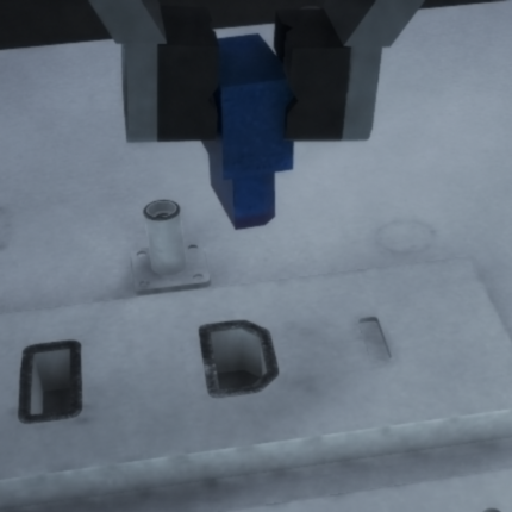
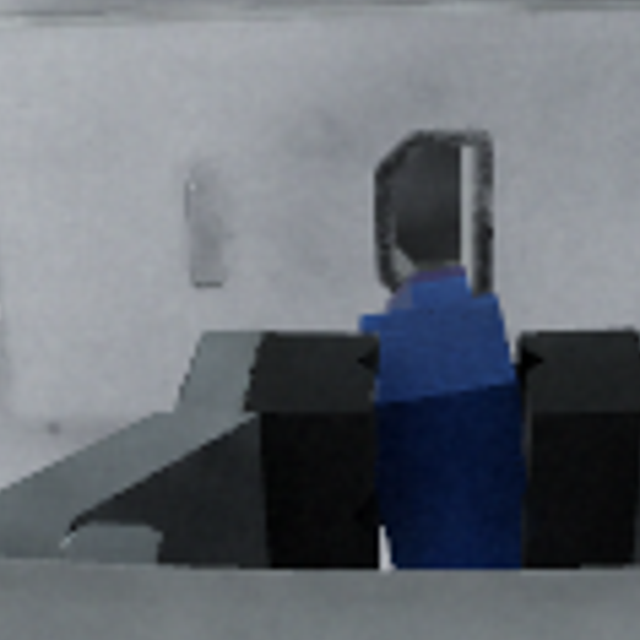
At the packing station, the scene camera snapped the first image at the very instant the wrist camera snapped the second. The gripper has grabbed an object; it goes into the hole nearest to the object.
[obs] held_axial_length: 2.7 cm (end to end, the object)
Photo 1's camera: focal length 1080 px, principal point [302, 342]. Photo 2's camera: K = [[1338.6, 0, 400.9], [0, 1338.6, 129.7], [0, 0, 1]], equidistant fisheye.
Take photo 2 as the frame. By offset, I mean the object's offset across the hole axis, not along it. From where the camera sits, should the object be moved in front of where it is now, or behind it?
in front

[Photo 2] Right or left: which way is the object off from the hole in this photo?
It's off to the left.

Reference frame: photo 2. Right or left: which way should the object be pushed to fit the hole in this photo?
It should be pushed to the right.

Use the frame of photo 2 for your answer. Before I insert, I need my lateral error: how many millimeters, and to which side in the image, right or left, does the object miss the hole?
4 mm, left

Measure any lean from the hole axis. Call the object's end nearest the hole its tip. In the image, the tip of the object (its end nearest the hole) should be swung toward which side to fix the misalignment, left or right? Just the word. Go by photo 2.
left
